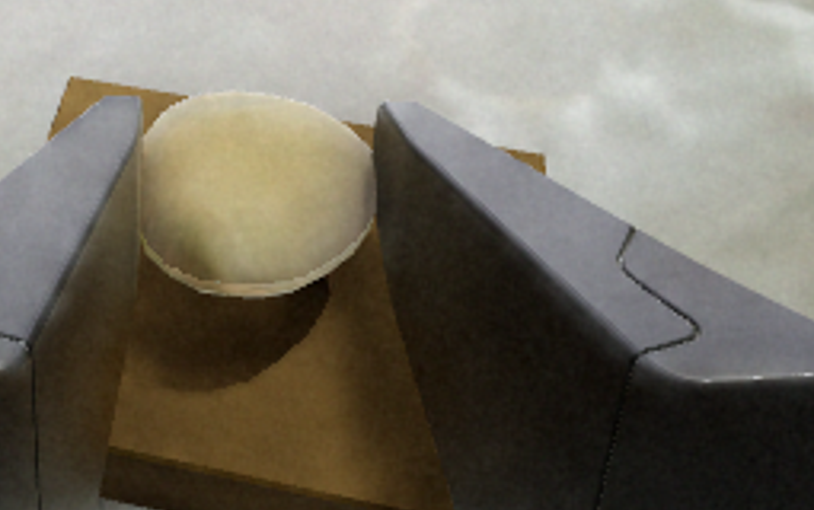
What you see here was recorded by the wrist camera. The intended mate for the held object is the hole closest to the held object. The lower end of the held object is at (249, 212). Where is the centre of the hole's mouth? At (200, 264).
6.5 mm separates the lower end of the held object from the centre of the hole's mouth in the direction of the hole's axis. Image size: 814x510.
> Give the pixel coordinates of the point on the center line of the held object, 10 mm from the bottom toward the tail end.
(255, 148)
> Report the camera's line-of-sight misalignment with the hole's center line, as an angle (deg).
31.3
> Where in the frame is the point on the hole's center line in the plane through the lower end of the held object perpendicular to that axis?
(201, 233)
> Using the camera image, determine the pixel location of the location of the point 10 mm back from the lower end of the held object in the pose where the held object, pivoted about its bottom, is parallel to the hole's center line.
(256, 158)
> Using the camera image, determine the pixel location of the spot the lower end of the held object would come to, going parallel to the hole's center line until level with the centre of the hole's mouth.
(246, 243)
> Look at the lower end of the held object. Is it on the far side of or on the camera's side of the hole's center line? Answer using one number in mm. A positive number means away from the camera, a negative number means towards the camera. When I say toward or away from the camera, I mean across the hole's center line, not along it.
3.4
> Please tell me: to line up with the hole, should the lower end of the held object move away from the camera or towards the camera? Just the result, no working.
towards
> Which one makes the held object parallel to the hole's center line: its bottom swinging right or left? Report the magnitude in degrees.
1.1° left
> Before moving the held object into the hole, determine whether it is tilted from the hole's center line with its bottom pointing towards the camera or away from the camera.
towards
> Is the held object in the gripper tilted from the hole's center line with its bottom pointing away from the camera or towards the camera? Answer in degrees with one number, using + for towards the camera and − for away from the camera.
8.0
